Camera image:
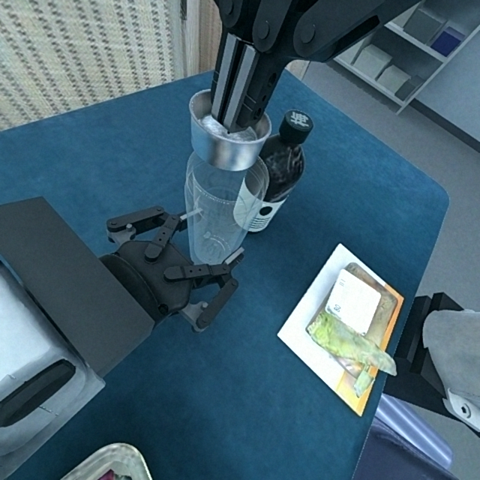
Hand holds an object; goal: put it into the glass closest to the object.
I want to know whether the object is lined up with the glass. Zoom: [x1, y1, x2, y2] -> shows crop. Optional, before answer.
[130, 100, 280, 250]
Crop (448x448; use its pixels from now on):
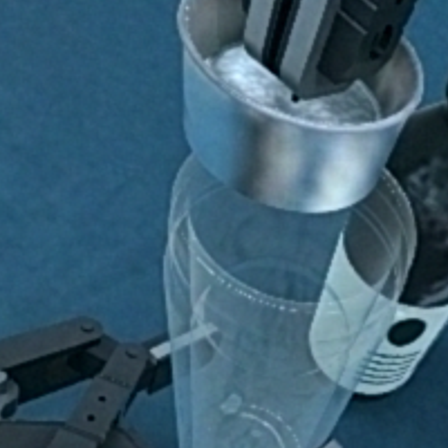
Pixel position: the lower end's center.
[286, 137]
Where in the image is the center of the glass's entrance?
[299, 210]
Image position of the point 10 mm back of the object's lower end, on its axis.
[295, 97]
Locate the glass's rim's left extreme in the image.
[189, 183]
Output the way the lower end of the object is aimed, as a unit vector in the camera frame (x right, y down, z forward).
[-0.26, 0.44, 0.86]
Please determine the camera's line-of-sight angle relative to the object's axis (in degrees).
54.4°
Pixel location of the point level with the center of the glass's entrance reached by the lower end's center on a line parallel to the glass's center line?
[280, 175]
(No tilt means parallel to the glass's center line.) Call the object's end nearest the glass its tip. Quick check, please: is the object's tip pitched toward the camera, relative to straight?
Yes
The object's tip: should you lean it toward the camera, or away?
away
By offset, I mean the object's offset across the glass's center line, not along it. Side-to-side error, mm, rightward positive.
-6 mm
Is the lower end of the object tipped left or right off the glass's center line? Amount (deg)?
Left, 2.6°
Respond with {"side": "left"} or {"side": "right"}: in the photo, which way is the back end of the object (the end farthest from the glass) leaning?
{"side": "right"}
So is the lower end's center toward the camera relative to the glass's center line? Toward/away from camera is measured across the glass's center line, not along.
No
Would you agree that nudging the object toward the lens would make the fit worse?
No
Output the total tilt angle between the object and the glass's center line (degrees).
4.2°
